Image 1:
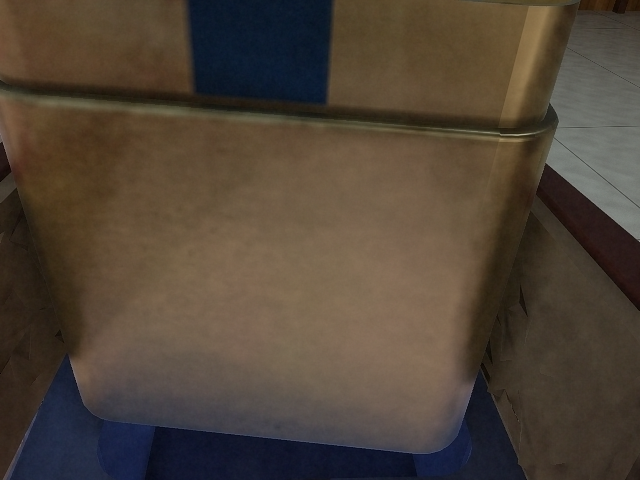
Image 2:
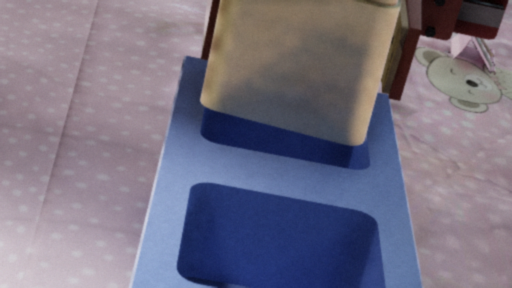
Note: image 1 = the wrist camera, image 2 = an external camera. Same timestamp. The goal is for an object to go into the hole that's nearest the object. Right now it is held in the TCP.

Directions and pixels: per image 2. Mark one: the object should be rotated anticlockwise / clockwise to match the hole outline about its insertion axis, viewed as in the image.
anticlockwise
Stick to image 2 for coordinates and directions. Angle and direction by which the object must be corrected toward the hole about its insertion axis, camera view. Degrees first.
8° counterclockwise
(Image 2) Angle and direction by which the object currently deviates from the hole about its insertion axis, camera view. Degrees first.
8° clockwise
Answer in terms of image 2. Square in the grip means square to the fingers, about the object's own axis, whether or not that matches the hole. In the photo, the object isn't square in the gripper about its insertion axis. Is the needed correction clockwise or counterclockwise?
Counterclockwise
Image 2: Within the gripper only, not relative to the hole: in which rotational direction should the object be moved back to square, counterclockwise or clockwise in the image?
Counterclockwise
